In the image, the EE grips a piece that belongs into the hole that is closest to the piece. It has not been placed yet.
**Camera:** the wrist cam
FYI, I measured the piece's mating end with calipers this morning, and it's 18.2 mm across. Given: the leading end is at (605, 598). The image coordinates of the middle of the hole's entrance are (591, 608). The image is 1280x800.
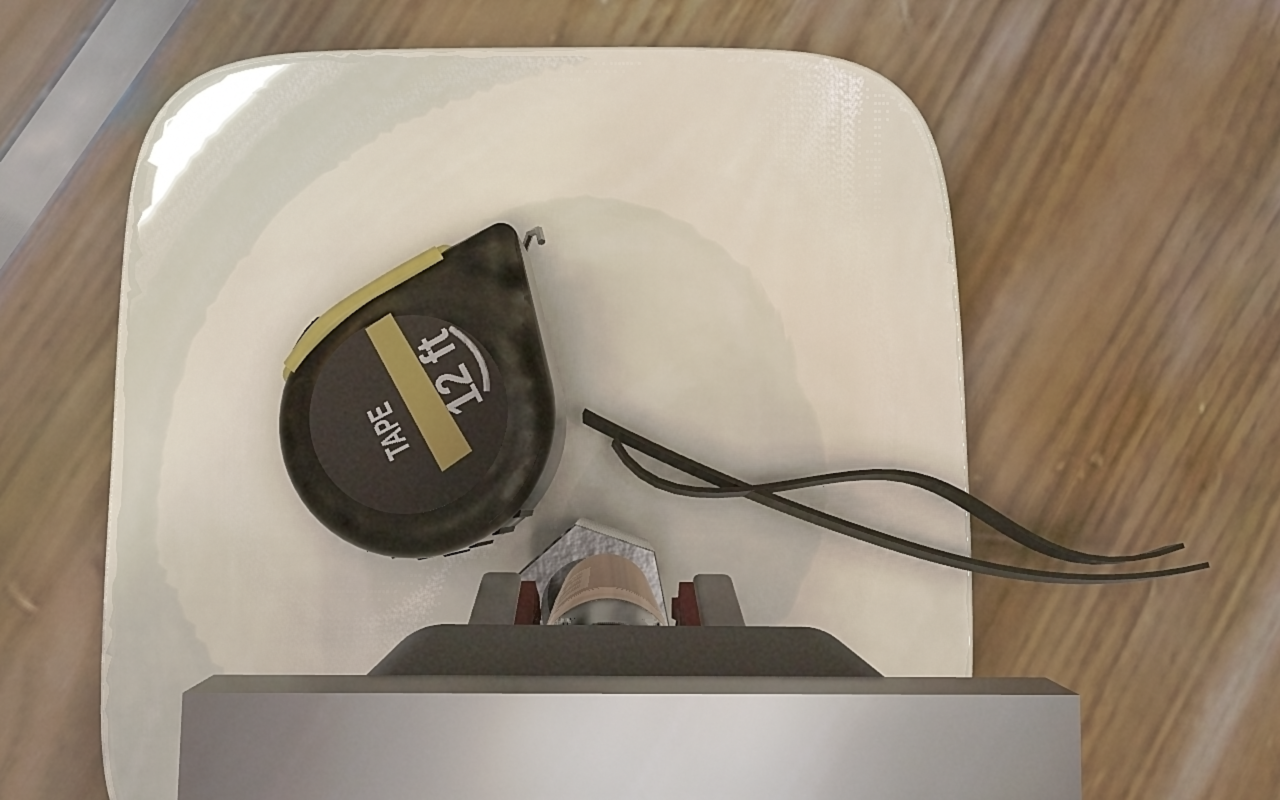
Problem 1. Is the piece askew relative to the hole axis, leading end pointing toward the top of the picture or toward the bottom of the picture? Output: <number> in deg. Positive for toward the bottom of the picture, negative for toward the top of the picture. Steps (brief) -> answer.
Leading end at (605, 598)
20 mm back along its center line: (606, 616)
If it were straight, that would be at (605, 614)
The difference has a component of 2.4 px toward the bottom of the picture
At about 5.82 px/mm, that's 2.4 / 5.82 = 0.4 mm
Its back end leans asin(0.4 / 20) = 1° that way, so its leading end points toward the top of the picture
Answer: -1
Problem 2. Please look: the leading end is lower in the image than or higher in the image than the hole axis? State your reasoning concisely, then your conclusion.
Leading end at (605, 598), hole at (591, 608)
Gap along the axis ≈ 9.2 mm
Pushed straight in, it lands at (606, 592)
Its miss has a component of 15.5 px toward the top of the picture
Scale that way ≈ 4.86 px/mm
Offset = 15.5 / 4.86 = 3.2 mm
Answer: Higher
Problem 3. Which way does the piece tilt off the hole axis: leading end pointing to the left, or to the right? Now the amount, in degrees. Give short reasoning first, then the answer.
Leading end at (605, 598)
20 mm back along its center line: (606, 616)
If it were straight, that would be at (605, 614)
The difference has a component of 1.1 px to the right
At about 5.71 px/mm, that's 1.1 / 5.71 = 0.2 mm
Its back end leans asin(0.2 / 20) = 1° that way, so its leading end points to the left
Answer: 1° left
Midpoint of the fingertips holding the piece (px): (606, 628)
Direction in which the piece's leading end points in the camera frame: [-0.04, 0.08, 1.00]
